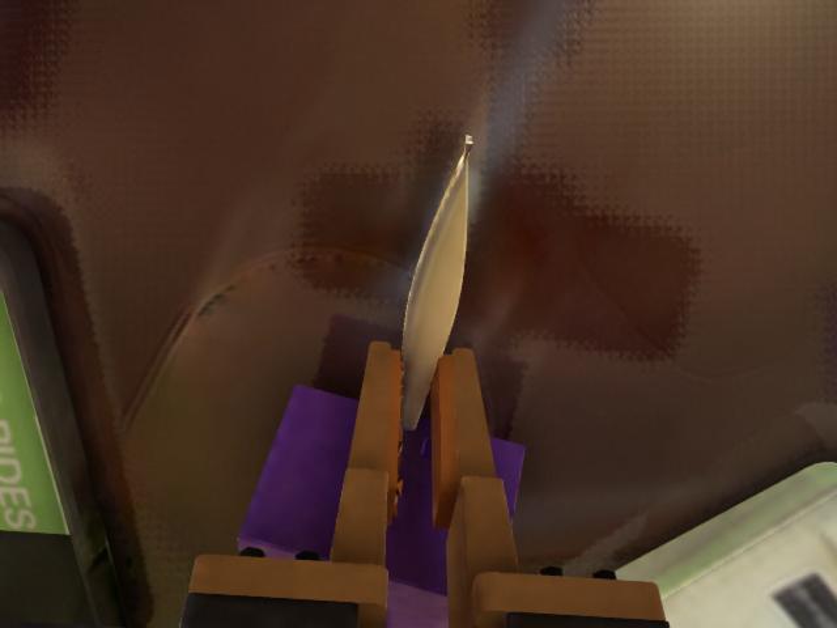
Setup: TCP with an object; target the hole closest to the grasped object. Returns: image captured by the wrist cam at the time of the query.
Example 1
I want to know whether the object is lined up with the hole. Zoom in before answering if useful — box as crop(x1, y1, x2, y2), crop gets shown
crop(290, 280, 530, 520)
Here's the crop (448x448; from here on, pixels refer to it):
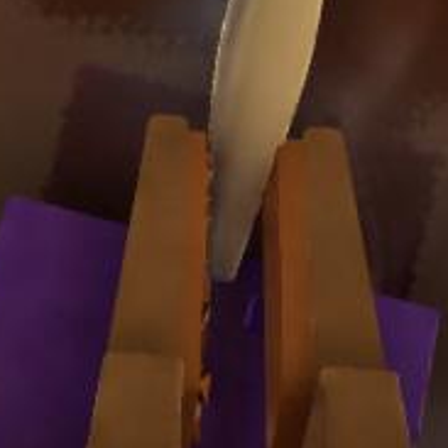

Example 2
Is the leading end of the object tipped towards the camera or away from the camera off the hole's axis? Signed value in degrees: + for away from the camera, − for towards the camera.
-18

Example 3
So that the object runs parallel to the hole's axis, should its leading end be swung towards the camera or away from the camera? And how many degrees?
18° away

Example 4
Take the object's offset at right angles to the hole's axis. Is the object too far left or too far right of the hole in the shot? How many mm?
Left, 9.6 mm

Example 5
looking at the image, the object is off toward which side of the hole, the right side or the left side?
the left side

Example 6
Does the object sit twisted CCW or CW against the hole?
It sits twisted 9° CCW.

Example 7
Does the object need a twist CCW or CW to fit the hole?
It needs a 9° twist CW.

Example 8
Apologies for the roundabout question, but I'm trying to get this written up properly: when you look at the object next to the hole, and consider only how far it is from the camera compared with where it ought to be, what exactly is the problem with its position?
It's too far from the camera

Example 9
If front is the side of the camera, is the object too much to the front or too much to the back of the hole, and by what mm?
Too much to the back, 1.5 mm.

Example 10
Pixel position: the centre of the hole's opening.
(286, 322)

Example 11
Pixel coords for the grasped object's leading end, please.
(214, 275)

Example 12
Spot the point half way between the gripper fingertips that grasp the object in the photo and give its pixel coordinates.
(239, 169)

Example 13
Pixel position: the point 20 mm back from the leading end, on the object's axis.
(244, 144)

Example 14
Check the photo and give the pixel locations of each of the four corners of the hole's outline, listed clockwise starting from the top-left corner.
(251, 293), (330, 315), (322, 352), (242, 330)

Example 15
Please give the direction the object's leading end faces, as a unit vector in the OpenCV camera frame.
[-0.17, 0.80, 0.58]

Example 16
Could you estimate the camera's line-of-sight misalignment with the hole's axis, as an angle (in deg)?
28

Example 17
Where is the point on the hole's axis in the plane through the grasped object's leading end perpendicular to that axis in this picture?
(290, 310)

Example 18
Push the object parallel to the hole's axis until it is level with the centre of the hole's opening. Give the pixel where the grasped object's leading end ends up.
(211, 287)

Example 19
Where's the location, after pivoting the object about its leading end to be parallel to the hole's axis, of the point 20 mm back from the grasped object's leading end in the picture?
(236, 187)
